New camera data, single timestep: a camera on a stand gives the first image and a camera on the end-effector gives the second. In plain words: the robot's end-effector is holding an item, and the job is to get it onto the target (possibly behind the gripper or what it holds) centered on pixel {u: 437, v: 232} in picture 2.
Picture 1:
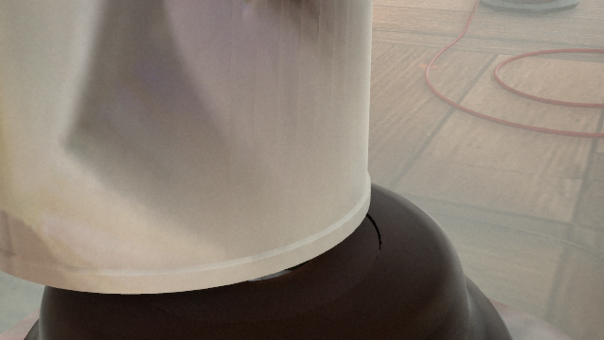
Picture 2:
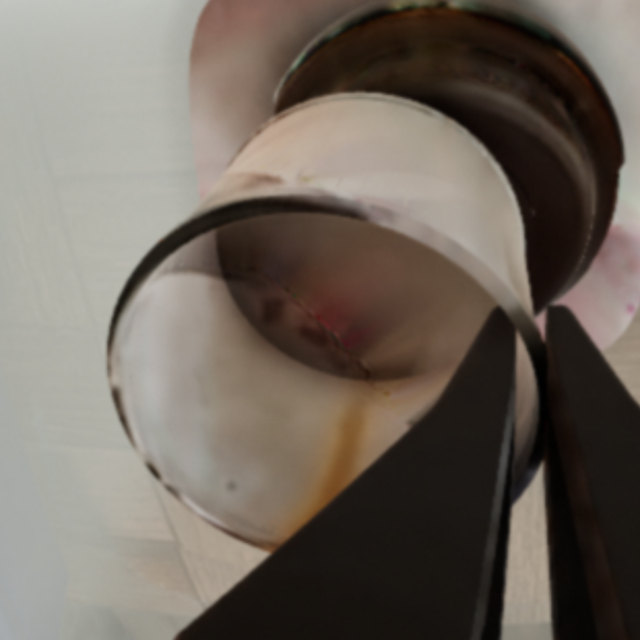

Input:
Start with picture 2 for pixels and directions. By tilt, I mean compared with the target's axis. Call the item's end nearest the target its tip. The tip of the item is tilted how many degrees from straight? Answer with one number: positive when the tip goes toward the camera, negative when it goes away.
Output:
-5°
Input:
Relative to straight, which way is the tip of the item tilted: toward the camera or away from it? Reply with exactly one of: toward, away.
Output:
away
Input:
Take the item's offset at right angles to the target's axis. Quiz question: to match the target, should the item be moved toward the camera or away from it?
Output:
Toward it
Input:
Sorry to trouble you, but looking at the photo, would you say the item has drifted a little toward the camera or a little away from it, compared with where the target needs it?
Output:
away
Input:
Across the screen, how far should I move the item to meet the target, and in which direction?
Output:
13.9 mm to the right
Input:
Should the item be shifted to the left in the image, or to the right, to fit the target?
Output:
It should be shifted to the right.
